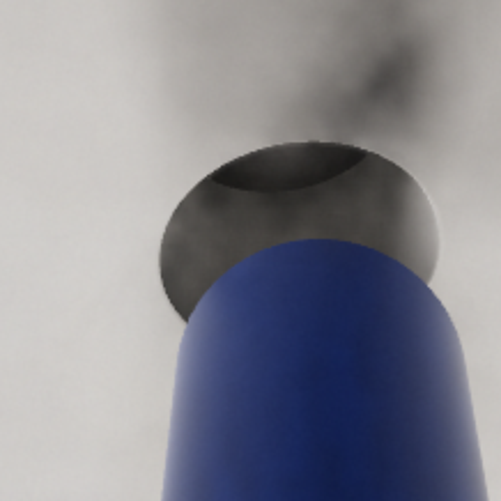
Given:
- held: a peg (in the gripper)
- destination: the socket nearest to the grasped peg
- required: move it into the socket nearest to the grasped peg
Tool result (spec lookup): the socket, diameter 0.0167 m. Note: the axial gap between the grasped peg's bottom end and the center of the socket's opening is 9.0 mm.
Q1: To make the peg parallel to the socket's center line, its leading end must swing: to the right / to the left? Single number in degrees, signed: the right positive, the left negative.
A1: -4
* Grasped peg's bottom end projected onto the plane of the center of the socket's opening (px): (302, 249)
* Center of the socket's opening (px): (300, 254)
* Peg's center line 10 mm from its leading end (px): (324, 490)
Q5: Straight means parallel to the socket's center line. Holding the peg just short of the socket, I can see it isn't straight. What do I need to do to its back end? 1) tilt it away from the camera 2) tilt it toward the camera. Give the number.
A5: 1
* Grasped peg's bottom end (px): (320, 377)
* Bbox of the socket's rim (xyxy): [163, 145, 436, 360]
